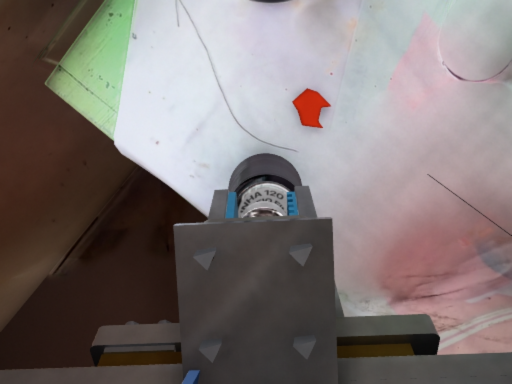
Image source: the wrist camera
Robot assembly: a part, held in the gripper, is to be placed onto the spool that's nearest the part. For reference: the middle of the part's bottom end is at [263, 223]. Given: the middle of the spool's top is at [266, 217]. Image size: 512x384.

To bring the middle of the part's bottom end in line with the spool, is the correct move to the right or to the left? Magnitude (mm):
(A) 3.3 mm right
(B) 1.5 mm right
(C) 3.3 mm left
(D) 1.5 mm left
B
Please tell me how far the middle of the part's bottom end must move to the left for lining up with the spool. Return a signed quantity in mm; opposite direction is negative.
-1.5
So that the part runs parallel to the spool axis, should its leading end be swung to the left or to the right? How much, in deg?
Can't tell exactly from this view: probably between 13 degrees left and 15 degrees right. I'd look again from closer, or from another side.
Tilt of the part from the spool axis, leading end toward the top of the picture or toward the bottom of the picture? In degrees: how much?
Hard to tell from this view: probably between 26 degrees up and 2 degrees down. A closer look or another angle would help.
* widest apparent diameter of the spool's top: 70 px
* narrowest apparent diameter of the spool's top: 68 px
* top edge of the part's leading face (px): [263, 200]
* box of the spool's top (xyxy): [231, 182, 301, 251]
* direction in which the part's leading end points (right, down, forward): [0.02, -0.32, 0.95]
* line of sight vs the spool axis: 10 degrees
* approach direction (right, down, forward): [0.01, -0.12, 0.99]
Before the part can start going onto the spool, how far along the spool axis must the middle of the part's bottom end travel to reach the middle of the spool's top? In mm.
Unclear from nearly end-on: about 0 to 21 mm. A look from the side would help.
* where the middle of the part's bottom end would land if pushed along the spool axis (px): [263, 218]
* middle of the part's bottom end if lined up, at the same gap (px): [267, 222]
